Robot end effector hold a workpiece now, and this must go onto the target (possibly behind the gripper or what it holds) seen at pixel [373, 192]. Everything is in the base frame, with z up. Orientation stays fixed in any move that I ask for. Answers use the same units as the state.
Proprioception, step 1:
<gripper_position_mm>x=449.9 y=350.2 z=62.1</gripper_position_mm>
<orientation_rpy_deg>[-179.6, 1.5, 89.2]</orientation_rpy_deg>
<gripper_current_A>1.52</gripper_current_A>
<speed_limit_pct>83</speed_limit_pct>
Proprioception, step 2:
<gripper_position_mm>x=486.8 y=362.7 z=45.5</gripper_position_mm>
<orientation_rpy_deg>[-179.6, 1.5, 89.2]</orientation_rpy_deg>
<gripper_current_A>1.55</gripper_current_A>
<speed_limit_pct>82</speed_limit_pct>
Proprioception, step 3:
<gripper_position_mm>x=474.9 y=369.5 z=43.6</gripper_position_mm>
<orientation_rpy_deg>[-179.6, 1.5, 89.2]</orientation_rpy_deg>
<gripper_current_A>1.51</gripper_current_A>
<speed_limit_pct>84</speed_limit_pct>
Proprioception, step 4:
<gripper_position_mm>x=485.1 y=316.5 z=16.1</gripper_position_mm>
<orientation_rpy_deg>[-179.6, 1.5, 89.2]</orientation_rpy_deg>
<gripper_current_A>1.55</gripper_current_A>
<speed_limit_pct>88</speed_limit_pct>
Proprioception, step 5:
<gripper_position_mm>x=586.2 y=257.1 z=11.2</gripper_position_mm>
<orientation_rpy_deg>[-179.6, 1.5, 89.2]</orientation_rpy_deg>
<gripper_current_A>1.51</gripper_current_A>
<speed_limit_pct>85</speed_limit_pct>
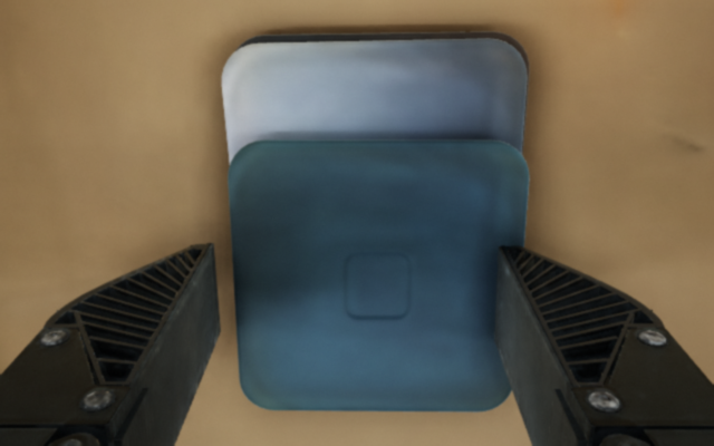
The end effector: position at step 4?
x=485.1 y=316.5 z=16.1
